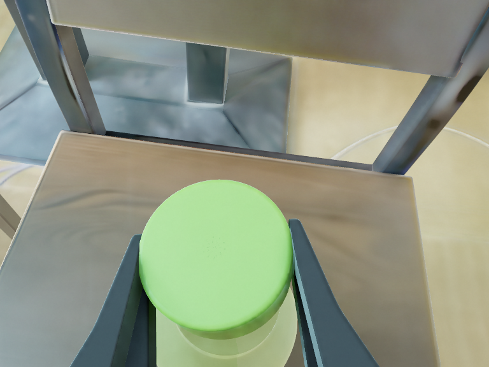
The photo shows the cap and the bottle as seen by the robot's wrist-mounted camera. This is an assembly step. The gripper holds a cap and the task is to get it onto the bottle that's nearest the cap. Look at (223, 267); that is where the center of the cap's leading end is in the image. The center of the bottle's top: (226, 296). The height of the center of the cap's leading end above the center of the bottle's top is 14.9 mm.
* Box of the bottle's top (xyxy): [170, 244, 281, 355]

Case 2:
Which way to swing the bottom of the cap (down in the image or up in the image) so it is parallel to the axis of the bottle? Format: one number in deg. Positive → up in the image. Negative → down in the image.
-2

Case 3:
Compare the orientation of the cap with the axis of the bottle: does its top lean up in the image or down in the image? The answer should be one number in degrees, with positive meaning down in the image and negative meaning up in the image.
+2

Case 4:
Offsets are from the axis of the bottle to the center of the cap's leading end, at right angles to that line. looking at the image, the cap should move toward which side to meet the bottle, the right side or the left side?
the right side

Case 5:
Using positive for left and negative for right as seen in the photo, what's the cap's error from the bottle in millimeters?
+2.1 mm

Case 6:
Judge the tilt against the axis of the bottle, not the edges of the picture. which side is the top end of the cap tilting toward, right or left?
left

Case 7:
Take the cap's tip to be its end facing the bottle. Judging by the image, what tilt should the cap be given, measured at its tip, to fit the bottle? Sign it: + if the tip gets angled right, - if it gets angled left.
-10°
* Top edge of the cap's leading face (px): (224, 204)
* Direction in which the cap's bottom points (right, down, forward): [0.08, 0.45, 0.89]

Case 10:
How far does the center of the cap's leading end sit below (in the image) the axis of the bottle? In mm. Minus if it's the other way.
-6.6

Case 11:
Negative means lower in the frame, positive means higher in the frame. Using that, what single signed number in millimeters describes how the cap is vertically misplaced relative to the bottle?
+6.6 mm
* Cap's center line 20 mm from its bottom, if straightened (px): (225, 247)
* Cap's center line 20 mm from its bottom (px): (214, 249)
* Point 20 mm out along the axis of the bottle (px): (229, 282)
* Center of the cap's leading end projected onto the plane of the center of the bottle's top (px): (221, 279)
